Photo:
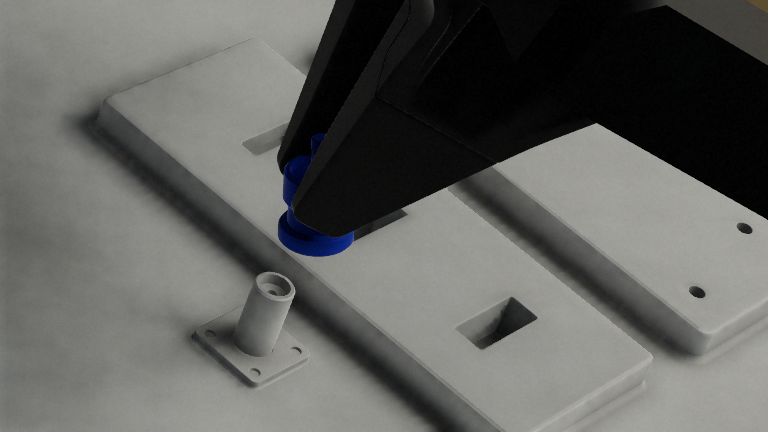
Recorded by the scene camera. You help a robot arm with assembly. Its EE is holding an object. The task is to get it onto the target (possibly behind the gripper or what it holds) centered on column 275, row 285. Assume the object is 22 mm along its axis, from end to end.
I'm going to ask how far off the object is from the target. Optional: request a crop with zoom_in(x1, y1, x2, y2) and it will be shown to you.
zoom_in(160, 100, 420, 360)
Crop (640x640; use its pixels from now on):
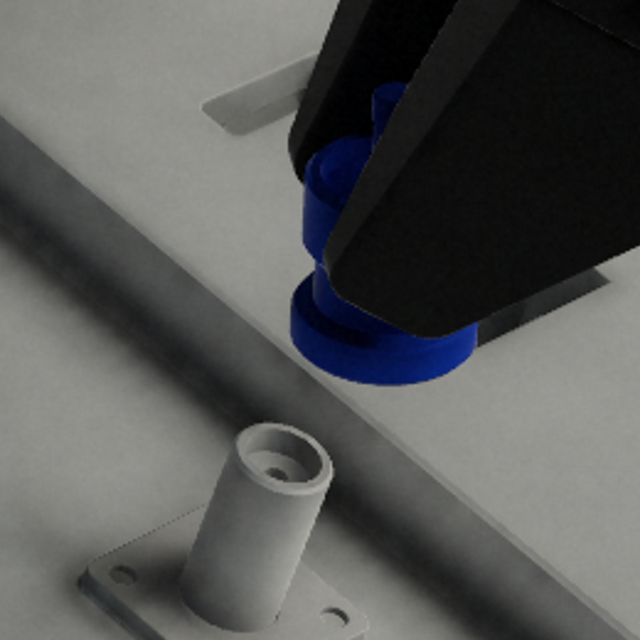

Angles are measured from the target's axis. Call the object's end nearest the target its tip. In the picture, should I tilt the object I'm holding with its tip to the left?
Yes

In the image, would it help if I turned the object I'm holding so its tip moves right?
No

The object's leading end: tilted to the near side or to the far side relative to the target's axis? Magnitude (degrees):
Near side, 3°

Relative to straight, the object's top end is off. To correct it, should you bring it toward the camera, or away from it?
toward

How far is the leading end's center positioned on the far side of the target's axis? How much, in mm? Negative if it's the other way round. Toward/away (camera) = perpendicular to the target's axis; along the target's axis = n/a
-0.2
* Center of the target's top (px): (284, 455)
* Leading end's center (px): (383, 338)
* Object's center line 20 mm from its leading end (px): (395, 115)
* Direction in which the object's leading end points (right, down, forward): [-0.06, 0.85, 0.52]
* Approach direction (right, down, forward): [-0.31, 0.75, 0.58]

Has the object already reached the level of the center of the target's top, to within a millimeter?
No
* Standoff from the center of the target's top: 14.4 mm
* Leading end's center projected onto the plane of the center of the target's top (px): (328, 475)
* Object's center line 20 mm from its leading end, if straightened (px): (461, 141)
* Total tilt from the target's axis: 16°
